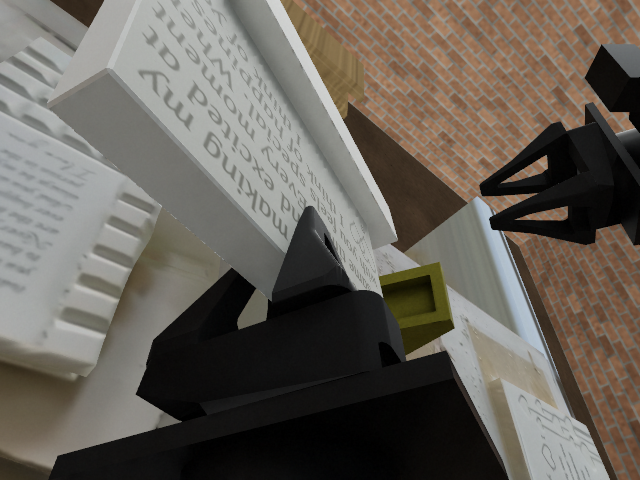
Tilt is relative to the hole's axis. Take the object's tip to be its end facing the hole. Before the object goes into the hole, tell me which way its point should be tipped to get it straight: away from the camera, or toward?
Toward

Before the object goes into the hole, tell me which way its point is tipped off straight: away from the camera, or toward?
Away

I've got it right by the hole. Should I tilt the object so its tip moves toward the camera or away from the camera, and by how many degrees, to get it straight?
Tip toward the camera, 4°

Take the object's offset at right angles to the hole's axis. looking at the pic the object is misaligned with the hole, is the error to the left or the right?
to the left

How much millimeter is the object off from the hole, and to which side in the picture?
3 mm to the left

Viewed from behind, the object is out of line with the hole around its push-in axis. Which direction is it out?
Counterclockwise

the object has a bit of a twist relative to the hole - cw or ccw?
ccw

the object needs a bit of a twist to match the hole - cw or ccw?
cw

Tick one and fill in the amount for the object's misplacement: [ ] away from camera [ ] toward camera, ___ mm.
Toward camera, 2 mm

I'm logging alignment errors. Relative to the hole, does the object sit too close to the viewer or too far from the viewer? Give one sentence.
It sits too close to the viewer.
